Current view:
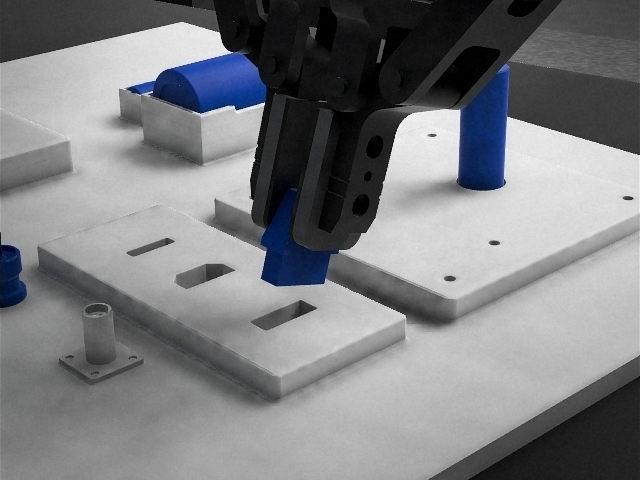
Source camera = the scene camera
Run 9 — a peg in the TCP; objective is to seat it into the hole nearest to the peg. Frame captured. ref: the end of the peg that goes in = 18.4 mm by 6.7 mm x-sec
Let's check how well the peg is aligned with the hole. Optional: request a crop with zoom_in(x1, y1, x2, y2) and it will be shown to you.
zoom_in(200, 210, 360, 370)
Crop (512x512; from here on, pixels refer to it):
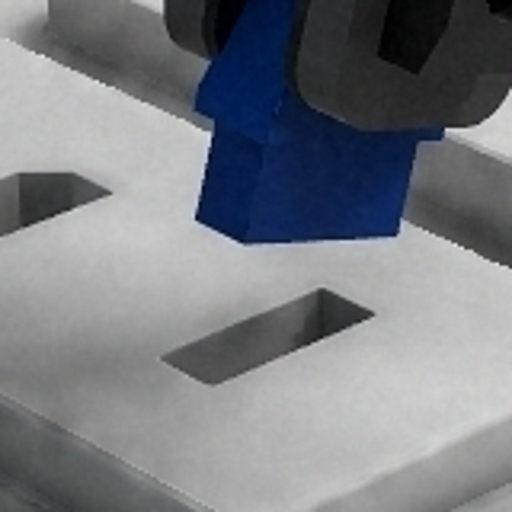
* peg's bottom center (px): x=297, y=228
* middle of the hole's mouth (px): x=267, y=334
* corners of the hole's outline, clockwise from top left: x=155, y=356, x=321, y=286, x=378, y=313, x=211, y=385
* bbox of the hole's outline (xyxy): [155, 286, 378, 385]
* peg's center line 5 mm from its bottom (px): x=308, y=174
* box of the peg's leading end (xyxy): [193, 212, 398, 245]
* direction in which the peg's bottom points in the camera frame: [-0.21, 0.95, 0.23]
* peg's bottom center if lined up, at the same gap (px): x=264, y=231
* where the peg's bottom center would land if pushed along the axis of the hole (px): x=299, y=332

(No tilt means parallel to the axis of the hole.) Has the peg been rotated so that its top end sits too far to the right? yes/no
yes

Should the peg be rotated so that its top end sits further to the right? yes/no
no

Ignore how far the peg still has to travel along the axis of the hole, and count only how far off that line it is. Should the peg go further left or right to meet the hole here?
left

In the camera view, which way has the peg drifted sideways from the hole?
To the right

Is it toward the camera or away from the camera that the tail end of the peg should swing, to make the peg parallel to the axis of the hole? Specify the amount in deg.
toward, 10 degrees

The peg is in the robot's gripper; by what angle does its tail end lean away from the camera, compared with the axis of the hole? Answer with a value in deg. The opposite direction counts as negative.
10

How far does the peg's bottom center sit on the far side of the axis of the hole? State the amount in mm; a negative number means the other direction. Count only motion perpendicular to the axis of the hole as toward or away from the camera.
0.3

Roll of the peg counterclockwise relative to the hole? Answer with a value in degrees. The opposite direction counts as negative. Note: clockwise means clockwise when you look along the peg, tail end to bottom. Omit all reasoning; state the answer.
-1

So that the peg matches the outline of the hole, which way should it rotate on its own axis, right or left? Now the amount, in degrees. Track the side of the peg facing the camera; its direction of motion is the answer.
right, 1 degree
